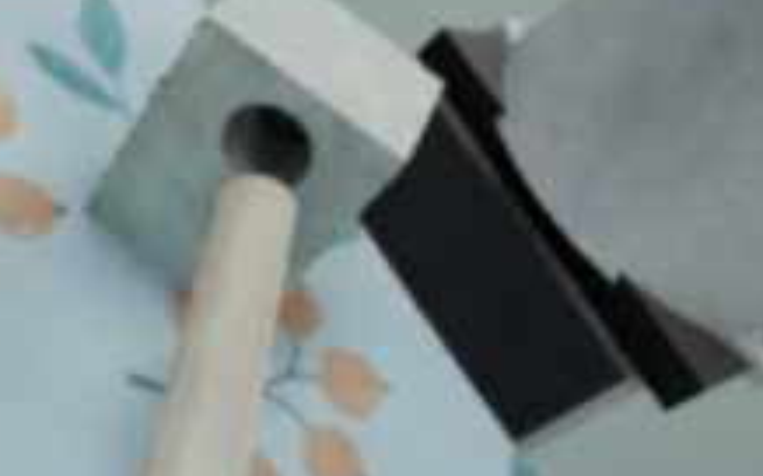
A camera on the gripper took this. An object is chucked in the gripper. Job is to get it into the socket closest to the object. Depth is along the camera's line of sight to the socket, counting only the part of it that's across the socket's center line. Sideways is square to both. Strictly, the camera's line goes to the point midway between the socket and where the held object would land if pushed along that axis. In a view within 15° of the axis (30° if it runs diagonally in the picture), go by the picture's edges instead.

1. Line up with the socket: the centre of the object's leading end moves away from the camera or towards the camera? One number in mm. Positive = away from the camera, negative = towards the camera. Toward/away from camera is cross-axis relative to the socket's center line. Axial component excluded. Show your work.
Leading end at (257, 202), socket at (265, 148)
Gap along the axis ≈ 13.8 mm
Pushed straight in, it lands at (278, 173)
Its miss has a component of 13.2 px away from the camera
Scale that way ≈ 3.64 px/mm
Offset = 13.2 / 3.64 = 3.6 mm
Final answer: -3.6

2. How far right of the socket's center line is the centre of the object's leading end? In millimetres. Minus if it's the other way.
+5.7
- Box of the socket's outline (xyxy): [220, 103, 312, 190]
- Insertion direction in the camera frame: [0.42, -0.45, 0.79]
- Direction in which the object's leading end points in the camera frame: [0.22, -0.59, 0.78]
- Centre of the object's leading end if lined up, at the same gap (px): (244, 176)
